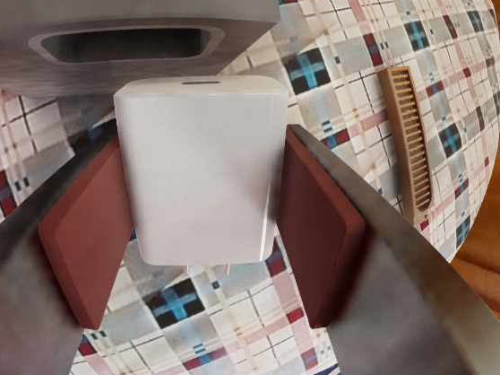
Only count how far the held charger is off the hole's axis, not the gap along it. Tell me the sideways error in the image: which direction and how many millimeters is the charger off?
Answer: Right, 17 mm
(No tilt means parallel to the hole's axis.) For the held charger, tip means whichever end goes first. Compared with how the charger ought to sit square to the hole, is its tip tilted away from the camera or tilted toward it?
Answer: Toward it
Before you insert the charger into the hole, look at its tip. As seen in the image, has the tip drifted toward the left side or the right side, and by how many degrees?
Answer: The left side, 2 degrees
